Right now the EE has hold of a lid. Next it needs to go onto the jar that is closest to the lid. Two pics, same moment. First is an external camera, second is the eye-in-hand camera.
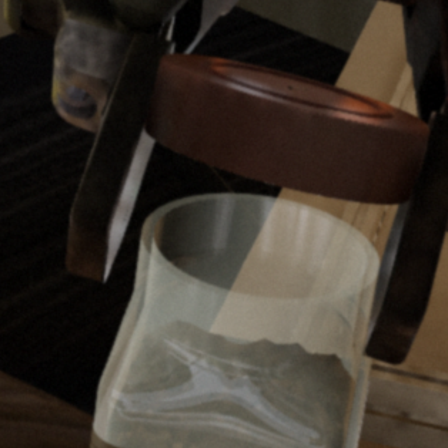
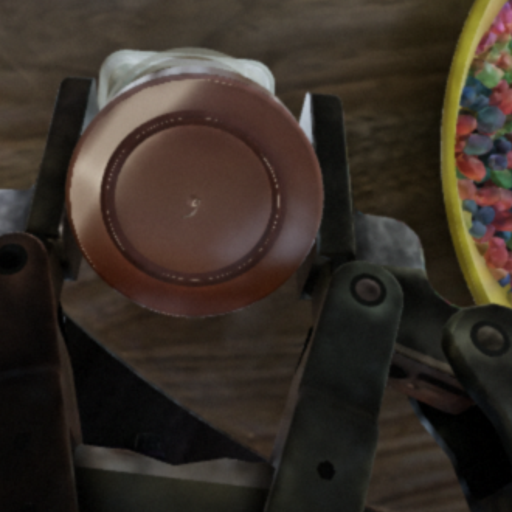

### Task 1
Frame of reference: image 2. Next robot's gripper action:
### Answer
Swing the lid's tail end 6 degrees right and 15 degrees up in the image, pivoting on its leading end. Shift the lid 0.008 m up in the image. Then guide it straight on.
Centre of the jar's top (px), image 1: (260, 245)
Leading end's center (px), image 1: (276, 162)
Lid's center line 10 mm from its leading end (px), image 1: (292, 103)
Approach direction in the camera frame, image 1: [-0.12, 0.92, 0.38]
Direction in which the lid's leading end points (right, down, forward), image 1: [-0.25, 0.96, 0.14]
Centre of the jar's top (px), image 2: (190, 140)
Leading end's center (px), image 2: (193, 181)
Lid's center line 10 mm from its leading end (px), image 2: (192, 197)
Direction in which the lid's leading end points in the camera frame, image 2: [0.06, -0.22, 0.97]
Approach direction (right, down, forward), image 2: [-0.04, 0.03, 1.00]
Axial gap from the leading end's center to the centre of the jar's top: 0.011 m
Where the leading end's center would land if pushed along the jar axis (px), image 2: (188, 179)
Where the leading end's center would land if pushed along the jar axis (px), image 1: (266, 225)

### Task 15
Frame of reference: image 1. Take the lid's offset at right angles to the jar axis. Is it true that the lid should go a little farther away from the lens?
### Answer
No

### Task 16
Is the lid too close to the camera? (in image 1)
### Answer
No.
